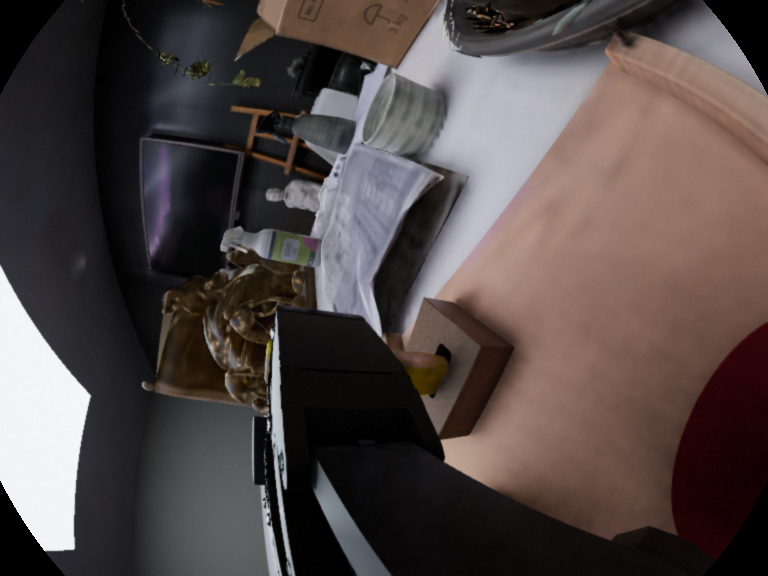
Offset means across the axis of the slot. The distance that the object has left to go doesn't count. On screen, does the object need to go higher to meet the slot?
Yes
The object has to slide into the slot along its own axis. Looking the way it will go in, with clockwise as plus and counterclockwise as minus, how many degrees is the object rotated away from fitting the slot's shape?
+7.1°
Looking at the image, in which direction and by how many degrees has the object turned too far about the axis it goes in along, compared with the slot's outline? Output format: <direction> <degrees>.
clockwise 7.1
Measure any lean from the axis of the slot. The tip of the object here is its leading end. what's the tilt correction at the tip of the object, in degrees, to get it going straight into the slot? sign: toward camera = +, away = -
-3.2°
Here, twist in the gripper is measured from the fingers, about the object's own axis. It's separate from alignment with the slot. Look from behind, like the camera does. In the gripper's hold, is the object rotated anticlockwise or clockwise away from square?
It's rotated clockwise by 14.4 degrees.
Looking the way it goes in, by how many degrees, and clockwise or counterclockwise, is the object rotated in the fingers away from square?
It's rotated 14.4° clockwise away from square.
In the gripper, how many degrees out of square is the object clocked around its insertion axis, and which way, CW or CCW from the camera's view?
14.4° CW
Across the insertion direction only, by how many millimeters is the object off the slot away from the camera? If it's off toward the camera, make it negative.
-4.7 mm
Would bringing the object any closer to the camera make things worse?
Yes
